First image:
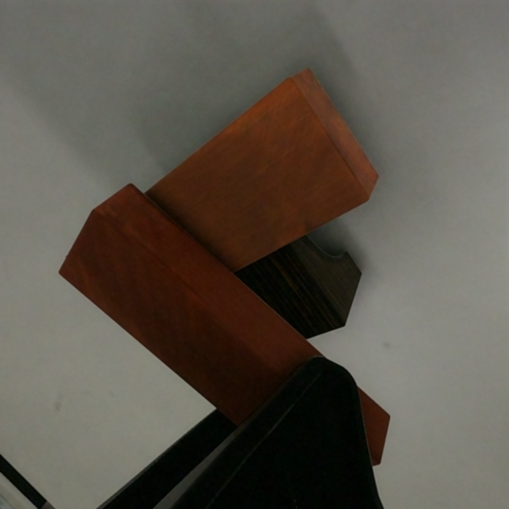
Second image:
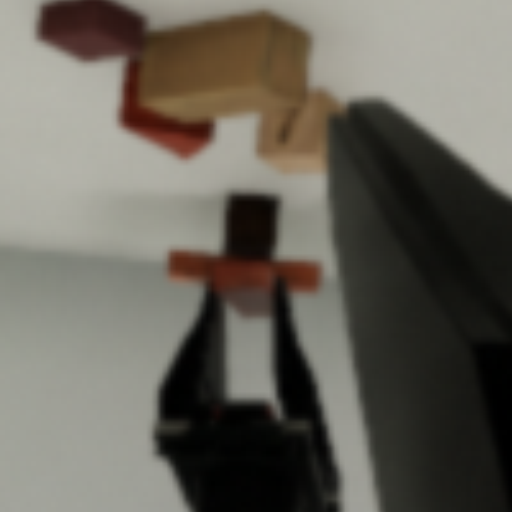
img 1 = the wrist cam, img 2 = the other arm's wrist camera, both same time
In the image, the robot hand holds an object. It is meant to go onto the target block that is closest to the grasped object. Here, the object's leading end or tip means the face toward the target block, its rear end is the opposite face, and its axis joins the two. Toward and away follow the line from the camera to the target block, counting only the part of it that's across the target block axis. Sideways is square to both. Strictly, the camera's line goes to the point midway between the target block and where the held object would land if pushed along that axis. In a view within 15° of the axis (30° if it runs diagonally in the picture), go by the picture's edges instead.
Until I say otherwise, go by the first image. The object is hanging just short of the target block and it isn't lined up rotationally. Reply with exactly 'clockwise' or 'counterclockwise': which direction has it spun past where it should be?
counterclockwise
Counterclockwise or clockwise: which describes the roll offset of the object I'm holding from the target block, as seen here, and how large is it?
Counterclockwise, 13°.
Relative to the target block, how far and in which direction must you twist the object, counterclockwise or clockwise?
Twist it 13° clockwise.
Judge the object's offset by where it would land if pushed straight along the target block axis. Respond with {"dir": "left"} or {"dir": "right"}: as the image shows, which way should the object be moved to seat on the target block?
{"dir": "right"}
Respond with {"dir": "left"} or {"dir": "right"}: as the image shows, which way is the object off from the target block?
{"dir": "left"}
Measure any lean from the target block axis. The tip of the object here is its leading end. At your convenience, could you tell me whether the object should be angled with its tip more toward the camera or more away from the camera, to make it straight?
Away
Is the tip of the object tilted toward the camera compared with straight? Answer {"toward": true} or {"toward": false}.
{"toward": true}
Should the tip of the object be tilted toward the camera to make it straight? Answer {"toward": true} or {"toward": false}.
{"toward": false}
